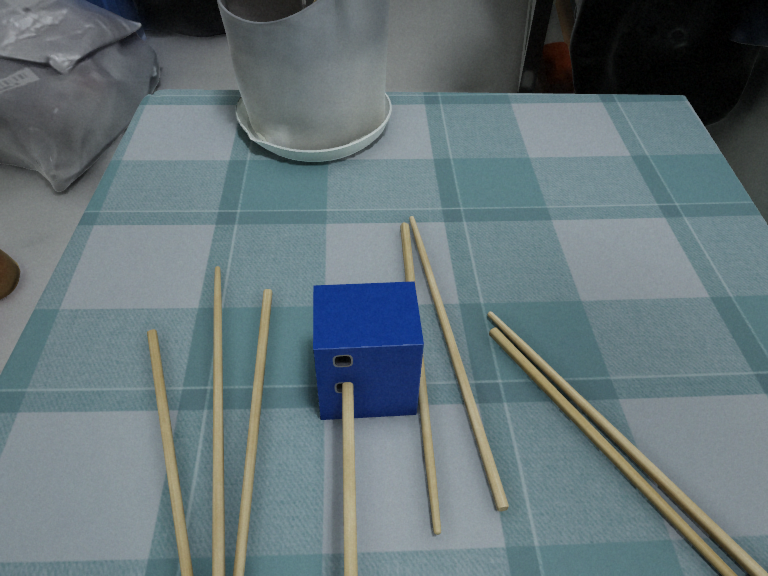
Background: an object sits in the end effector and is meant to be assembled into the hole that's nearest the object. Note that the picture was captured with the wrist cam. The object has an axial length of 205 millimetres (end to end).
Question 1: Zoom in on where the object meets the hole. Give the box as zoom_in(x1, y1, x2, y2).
zoom_in(300, 340, 400, 440)
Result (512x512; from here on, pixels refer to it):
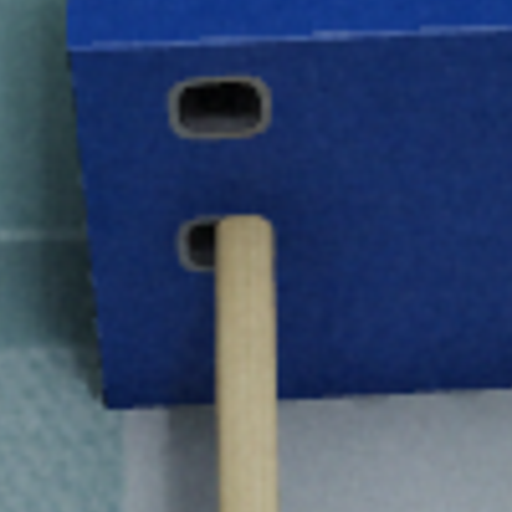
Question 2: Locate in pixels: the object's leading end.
(243, 233)
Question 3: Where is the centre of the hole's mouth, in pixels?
(226, 244)
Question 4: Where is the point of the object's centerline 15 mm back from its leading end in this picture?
(246, 363)
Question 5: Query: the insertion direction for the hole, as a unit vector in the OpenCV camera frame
[-0.07, -0.72, 0.69]
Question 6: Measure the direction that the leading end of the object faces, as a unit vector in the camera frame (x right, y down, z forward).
[-0.06, -0.64, 0.77]
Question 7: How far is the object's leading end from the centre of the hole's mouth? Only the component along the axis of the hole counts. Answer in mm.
2.4 mm
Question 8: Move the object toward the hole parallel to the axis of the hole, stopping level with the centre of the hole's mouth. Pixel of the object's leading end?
(243, 211)
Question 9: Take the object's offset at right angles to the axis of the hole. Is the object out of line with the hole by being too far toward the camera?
Yes
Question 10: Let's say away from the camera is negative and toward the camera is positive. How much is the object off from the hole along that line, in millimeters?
+5.1 mm
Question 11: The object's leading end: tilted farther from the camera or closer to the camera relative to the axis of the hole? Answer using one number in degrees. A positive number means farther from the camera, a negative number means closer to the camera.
+7
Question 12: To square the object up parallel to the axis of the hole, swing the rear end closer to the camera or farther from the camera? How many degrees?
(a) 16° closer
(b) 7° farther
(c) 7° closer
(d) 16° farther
b
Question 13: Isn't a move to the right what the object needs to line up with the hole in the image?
No
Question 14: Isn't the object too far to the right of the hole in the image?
Yes
